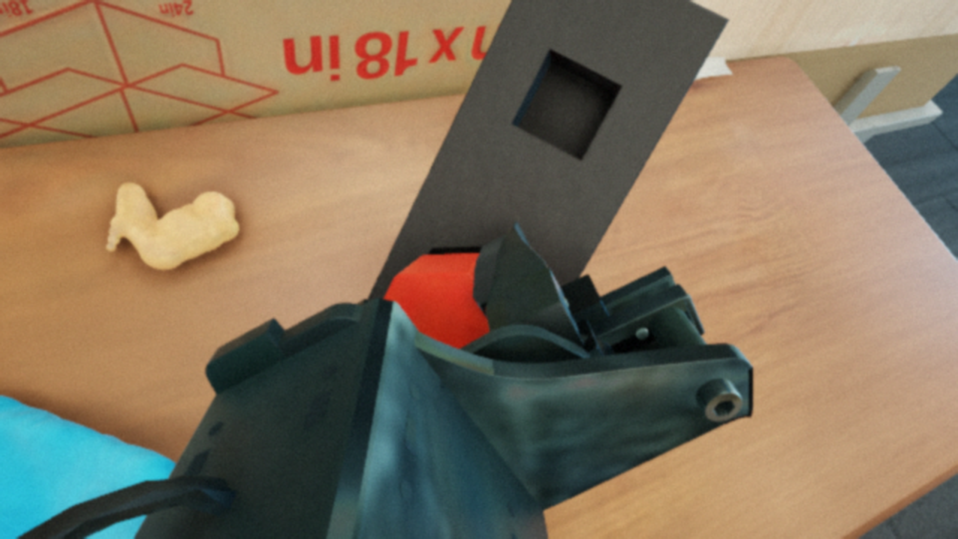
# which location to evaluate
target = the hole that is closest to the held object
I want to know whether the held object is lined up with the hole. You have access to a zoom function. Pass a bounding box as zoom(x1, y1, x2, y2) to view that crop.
zoom(340, 200, 550, 410)
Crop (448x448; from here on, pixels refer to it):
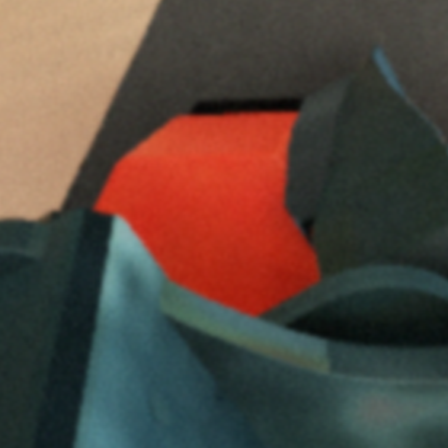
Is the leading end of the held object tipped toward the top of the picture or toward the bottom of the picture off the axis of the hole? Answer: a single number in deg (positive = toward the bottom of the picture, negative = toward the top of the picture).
-2
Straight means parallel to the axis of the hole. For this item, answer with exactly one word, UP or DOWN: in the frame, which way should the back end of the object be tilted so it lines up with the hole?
UP
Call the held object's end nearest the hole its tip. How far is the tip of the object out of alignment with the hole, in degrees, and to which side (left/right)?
3 degrees, left
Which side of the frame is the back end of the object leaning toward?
Right
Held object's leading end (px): (249, 225)
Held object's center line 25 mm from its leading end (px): (213, 286)
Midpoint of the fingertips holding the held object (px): (221, 203)
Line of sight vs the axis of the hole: 16 degrees
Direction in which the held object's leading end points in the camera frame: [0.11, -0.20, 0.97]
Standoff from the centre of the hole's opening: 11 mm
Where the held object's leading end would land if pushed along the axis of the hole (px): (265, 207)
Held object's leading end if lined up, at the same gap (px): (249, 224)
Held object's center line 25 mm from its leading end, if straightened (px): (202, 276)
